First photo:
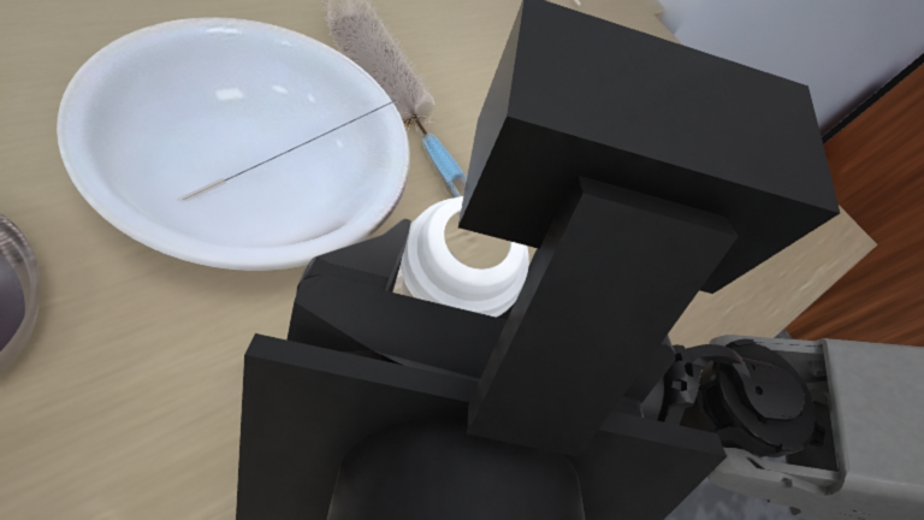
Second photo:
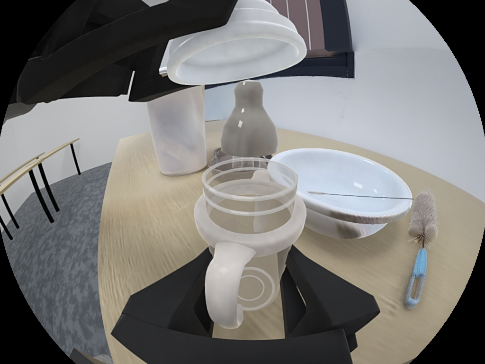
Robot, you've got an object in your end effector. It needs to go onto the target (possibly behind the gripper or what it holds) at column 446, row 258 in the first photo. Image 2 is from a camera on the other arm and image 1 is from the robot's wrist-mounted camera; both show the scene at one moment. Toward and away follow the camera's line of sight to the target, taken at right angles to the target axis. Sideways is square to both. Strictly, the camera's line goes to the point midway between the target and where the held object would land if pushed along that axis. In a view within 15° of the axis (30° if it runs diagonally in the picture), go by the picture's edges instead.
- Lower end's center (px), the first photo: (463,262)
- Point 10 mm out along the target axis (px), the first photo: (454,244)
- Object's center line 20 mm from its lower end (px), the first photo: (475,241)
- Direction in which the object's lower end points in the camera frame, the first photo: [-0.22, 0.39, 0.89]
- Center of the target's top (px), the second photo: (248,81)
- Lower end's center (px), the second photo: (238,66)
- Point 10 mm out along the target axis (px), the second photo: (248,58)
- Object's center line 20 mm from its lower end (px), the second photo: (228,24)
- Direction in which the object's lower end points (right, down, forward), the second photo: [0.18, 0.92, 0.36]
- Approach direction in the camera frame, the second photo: [0.02, 0.89, 0.45]
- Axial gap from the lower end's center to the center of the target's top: 5.4 mm
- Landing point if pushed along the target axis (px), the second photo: (238,79)
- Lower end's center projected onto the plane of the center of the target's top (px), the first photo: (459,269)

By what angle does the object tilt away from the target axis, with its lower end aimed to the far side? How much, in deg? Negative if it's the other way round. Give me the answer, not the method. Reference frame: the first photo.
11

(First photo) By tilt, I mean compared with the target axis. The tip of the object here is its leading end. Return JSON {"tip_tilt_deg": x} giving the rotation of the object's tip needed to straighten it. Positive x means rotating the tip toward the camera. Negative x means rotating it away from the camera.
{"tip_tilt_deg": 11}

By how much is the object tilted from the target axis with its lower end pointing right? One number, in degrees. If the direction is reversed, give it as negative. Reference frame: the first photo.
1

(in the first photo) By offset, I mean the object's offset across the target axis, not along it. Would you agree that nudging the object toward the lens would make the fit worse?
Yes

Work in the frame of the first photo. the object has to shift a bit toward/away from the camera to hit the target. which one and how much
away, 1.5 mm

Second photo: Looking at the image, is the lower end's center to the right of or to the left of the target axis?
Left

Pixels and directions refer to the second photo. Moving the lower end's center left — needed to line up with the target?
No

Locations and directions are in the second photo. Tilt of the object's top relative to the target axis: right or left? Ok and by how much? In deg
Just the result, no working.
Left, 9°
